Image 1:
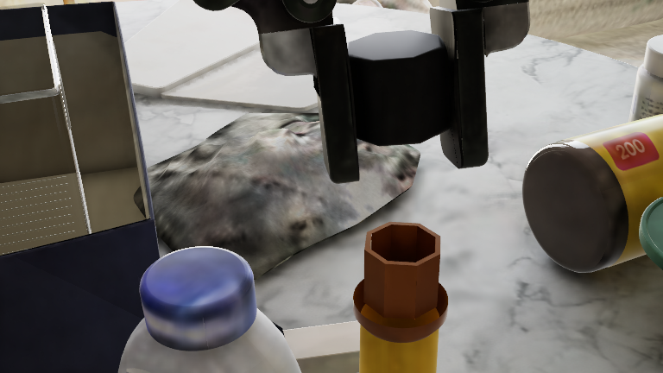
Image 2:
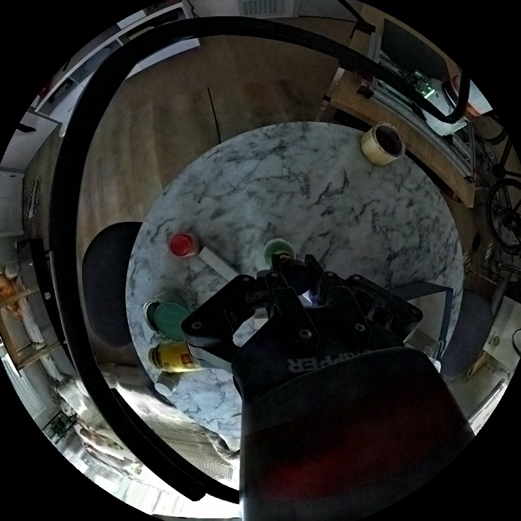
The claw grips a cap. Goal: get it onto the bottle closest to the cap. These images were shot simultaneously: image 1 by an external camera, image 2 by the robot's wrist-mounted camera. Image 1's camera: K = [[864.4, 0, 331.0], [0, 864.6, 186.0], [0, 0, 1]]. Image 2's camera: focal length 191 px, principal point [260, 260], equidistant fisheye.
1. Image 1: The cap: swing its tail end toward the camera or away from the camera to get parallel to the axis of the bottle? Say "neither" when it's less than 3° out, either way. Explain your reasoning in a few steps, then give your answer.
Leading end at [399, 127]
20 mm back along its center line: [393, 50]
If it were straight, that would be at [401, 52]
The difference has a component of 2.3 px away from the camera
At about 1.58 px/mm, that's 2.3 / 1.58 = 1.5 mm
Its tail end leans asin(1.5 / 20) = 4° that way, so its leading end points toward the camera
Final answer: toward
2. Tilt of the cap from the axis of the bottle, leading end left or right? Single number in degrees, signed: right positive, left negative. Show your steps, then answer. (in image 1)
Leading end at [399, 127]
20 mm back along its center line: [393, 50]
If it were straight, that would be at [401, 52]
The difference has a component of 7.9 px left
At about 4.19 px/mm, that's 7.9 / 4.19 = 1.9 mm
Its tail end leans asin(1.9 / 20) = 5° that way, so its leading end points right
Final answer: 5
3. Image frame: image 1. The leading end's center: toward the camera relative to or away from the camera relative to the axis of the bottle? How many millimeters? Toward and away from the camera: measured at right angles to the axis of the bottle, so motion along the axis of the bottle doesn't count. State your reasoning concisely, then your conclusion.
Leading end at [399, 127], bottle at [402, 242]
Gap along the axis ≈ 36.2 mm
Pushed straight on, it lands at [394, 246]
Its miss has a component of 4.1 px toward the camera
Scale that way ≈ 2.09 px/mm
Offset = 4.1 / 2.09 = 2.0 mm
Final answer: 2.0 mm toward
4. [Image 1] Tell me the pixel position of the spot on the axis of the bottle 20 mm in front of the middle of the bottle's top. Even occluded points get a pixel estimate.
[405, 179]
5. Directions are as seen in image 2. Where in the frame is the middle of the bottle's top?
[285, 267]
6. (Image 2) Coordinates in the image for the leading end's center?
[291, 272]
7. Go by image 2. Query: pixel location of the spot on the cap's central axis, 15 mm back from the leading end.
[295, 278]
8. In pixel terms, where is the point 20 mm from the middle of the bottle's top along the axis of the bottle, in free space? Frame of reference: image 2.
[287, 270]
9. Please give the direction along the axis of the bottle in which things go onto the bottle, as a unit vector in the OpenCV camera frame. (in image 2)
[0.03, -0.15, 0.99]
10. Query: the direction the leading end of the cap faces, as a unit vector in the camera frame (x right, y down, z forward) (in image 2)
[-0.04, -0.24, 0.97]
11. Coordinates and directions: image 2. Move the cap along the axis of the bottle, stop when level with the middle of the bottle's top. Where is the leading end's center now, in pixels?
[287, 265]
